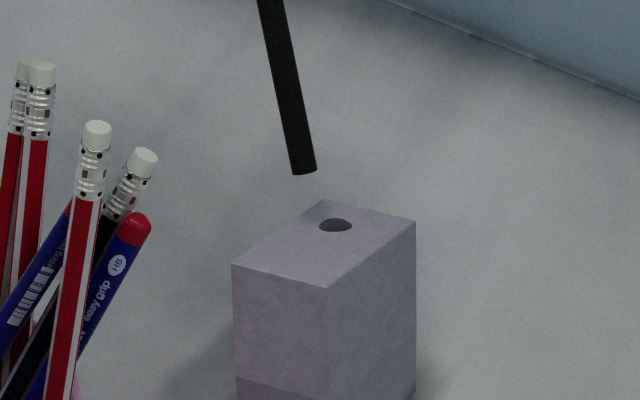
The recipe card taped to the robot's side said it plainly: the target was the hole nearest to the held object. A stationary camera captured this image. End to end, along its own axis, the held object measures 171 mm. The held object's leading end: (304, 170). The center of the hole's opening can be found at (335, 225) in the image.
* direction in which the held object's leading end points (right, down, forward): [0.19, 0.92, 0.34]
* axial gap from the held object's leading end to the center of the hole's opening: 17.4 mm
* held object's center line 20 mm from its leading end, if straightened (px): (303, 104)
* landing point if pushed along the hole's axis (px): (306, 226)

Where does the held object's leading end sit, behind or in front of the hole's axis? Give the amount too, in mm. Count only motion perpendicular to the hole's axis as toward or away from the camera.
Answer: 0.6 mm in front

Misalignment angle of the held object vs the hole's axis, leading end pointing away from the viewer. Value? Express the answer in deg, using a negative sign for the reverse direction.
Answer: -5

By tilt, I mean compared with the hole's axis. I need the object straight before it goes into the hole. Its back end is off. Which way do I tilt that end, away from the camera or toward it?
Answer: Toward the camera.

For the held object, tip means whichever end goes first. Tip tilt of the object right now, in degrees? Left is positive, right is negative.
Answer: -10°

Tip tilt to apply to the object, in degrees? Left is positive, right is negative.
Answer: +10°
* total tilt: 11°
